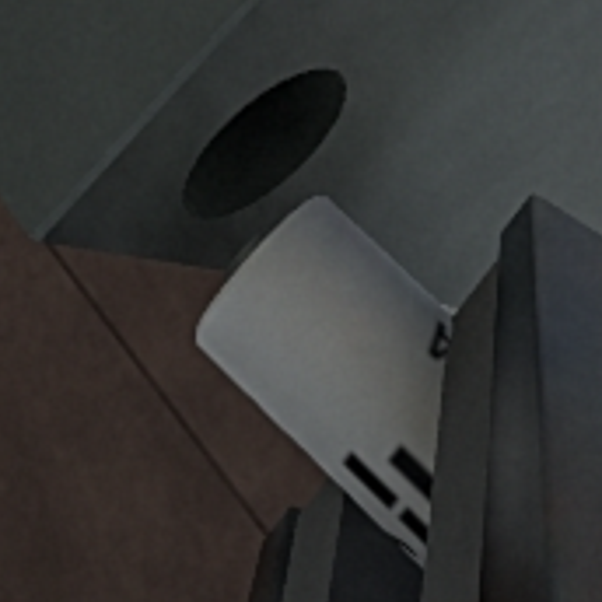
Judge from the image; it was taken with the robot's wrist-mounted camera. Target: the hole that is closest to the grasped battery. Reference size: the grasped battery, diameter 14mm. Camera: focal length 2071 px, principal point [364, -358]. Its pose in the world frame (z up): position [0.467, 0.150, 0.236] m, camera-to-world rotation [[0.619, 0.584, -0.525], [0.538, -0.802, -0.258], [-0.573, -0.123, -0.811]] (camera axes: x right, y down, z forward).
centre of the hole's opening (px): [266, 144]
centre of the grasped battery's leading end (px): [245, 252]
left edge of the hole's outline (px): [187, 213]
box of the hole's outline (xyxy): [182, 68, 345, 219]
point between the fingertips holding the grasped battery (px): [508, 468]
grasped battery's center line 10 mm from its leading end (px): [344, 348]
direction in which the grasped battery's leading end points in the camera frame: [-0.74, -0.61, 0.28]
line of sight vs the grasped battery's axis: 82 deg
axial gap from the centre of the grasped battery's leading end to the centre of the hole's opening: 3.6 mm
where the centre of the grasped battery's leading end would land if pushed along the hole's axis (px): [217, 217]
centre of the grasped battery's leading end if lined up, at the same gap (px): [295, 179]
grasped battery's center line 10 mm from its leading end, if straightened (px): [327, 355]

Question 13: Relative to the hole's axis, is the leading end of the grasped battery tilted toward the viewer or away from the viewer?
toward

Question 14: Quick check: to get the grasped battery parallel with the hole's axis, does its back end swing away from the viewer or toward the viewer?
toward

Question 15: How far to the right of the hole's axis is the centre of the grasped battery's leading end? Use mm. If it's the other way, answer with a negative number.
-6.1

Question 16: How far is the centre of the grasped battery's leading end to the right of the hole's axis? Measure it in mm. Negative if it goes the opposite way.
-6.1

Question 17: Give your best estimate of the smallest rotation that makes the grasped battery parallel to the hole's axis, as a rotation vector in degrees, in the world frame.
[0, -15, 1]

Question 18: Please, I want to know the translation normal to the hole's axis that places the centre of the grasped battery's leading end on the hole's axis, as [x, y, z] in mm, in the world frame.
[0.0, 7.5, 0.5]

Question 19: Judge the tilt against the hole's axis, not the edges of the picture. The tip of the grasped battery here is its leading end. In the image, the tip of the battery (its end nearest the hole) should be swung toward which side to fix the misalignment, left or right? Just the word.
right

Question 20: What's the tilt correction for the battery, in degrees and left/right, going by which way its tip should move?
7° right

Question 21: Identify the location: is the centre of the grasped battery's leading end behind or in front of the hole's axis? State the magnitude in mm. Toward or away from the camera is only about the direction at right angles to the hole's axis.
behind, 4.3 mm

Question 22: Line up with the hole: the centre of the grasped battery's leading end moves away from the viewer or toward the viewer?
toward

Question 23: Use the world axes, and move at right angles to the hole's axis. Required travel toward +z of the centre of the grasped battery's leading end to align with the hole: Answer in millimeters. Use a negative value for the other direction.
0.5

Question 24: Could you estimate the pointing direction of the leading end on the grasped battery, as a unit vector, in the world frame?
[-0.96, 0.02, 0.27]
